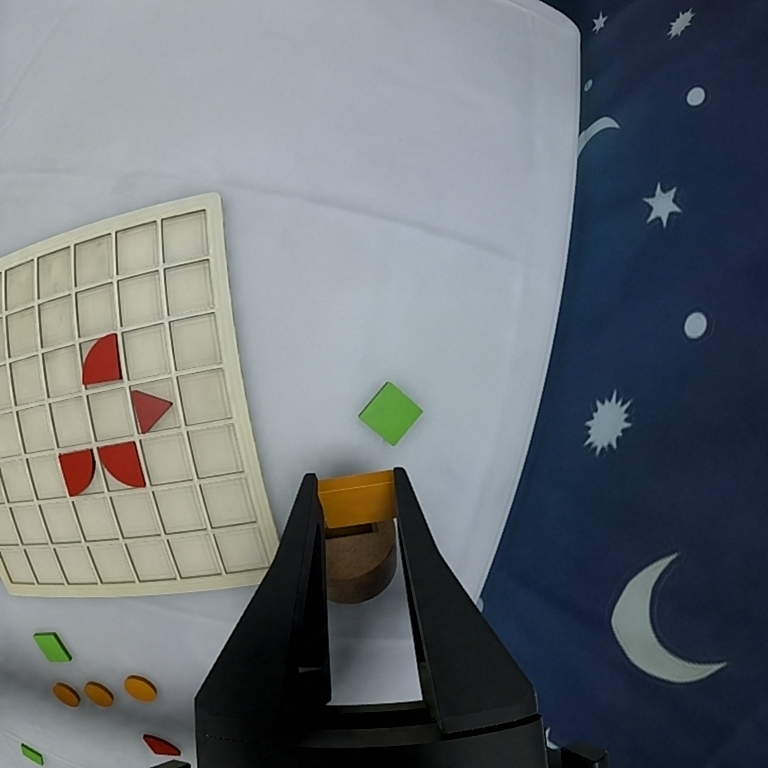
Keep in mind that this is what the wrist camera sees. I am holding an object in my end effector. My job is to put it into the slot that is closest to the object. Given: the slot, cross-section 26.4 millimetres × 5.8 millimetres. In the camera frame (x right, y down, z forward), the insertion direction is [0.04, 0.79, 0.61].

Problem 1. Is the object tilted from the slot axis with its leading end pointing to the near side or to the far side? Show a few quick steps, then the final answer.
If it were straight, the object would be seen about 33° from end-on
It's seen about 28° from end-on
Its back end leans 33 - 28 = 5° to the near side, so its leading end points to the far side
Final answer: far side
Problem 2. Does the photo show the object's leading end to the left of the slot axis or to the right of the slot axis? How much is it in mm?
right, 8.9 mm
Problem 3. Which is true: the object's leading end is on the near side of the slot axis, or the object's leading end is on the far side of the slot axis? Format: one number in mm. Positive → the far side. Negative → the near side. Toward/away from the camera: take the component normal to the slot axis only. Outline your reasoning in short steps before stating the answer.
Leading end at (362, 518), slot at (342, 531)
Gap along the axis ≈ 26.8 mm
Pushed straight in, it lands at (367, 551)
Its miss has a component of 24.8 px to the near side
Scale that way ≈ 1.97 px/mm
Offset = 24.8 / 1.97 = 12.6 mm
Final answer: -12.6
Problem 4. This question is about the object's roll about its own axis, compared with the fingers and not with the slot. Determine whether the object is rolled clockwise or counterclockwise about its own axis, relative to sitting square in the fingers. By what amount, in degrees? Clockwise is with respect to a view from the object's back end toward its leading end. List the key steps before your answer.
Across its leading end, its midline runs from (328, 522) to (396, 512)
Square in the fingers, that would run from (327, 520) to (397, 515)
So it's rolled about 5° counterclockwise
Final answer: counterclockwise, 5 degrees
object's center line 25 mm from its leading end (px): (355, 482)
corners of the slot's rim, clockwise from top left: (312, 530), (370, 521), (373, 532), (313, 541)
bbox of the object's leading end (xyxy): [327, 507, 397, 528]
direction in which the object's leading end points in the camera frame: [0.04, 0.73, 0.69]
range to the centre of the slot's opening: 17.8 cm
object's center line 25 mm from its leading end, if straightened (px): (355, 475)
